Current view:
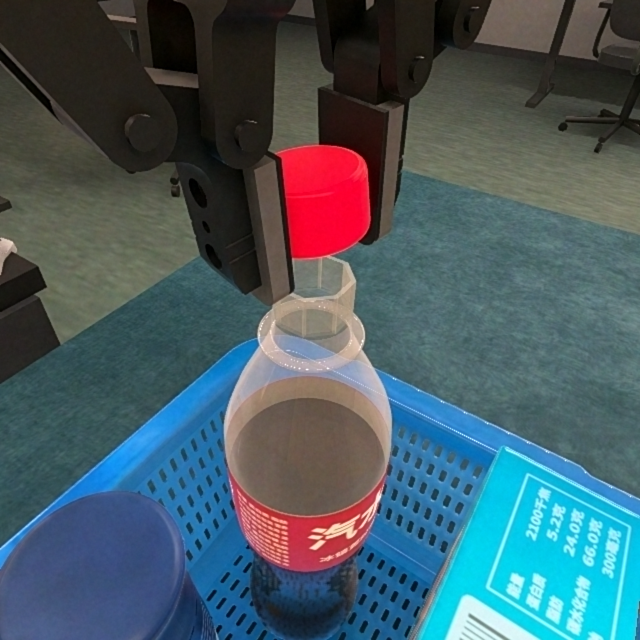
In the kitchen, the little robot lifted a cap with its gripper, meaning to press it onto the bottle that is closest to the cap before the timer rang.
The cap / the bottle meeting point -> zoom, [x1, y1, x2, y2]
[180, 90, 410, 320]
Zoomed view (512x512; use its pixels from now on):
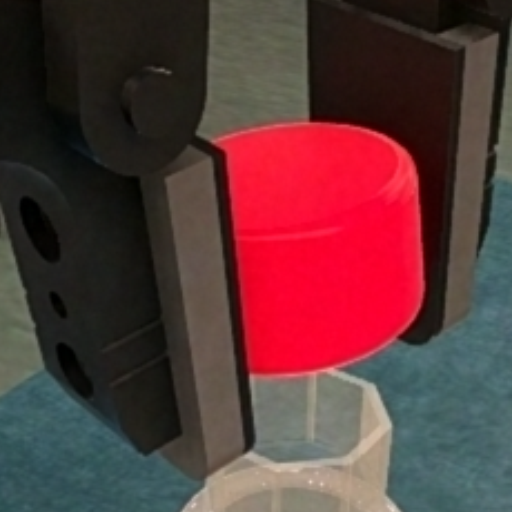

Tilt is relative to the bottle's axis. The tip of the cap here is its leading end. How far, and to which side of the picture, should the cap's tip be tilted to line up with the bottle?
8.8° to the left

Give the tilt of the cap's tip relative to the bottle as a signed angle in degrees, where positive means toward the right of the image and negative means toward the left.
+8.8°

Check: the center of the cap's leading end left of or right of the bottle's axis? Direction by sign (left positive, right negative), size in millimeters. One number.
0.2

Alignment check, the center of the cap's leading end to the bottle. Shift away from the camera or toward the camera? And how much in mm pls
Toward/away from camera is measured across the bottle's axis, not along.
Toward, 0.1 mm
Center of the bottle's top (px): (296, 412)
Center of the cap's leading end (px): (297, 310)
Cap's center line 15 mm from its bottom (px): (278, 187)
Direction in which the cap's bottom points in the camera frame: [0.12, 0.75, 0.65]
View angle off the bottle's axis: 54.5°

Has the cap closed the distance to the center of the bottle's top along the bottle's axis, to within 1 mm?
No
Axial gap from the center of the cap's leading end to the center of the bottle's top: 14.4 mm
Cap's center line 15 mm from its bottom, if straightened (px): (300, 186)
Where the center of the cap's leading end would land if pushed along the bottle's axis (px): (294, 412)
